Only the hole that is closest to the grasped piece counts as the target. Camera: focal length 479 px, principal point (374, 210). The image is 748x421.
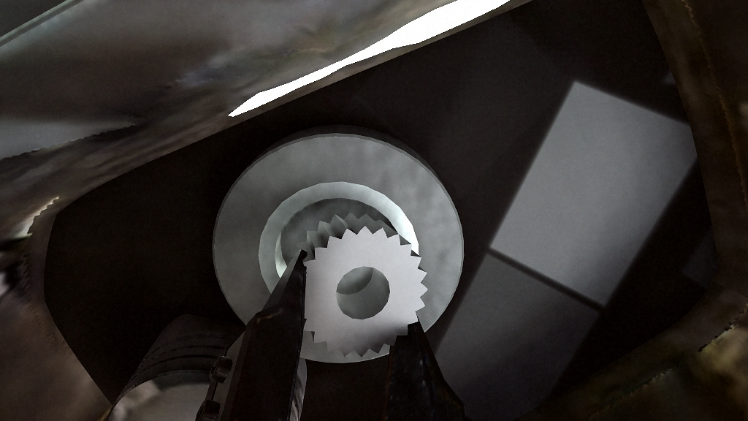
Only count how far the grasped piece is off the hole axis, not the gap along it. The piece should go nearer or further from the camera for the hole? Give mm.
Nearer, 1.0 mm.

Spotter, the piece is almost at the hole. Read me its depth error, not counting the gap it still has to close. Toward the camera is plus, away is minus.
-1.0 mm

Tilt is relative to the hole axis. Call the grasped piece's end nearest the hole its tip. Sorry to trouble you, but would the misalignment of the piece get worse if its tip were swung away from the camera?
Yes

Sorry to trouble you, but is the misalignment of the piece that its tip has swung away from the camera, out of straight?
Yes

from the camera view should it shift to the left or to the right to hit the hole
to the left

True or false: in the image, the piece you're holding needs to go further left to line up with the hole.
True

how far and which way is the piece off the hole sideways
3.6 mm right

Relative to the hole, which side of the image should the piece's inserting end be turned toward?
Right
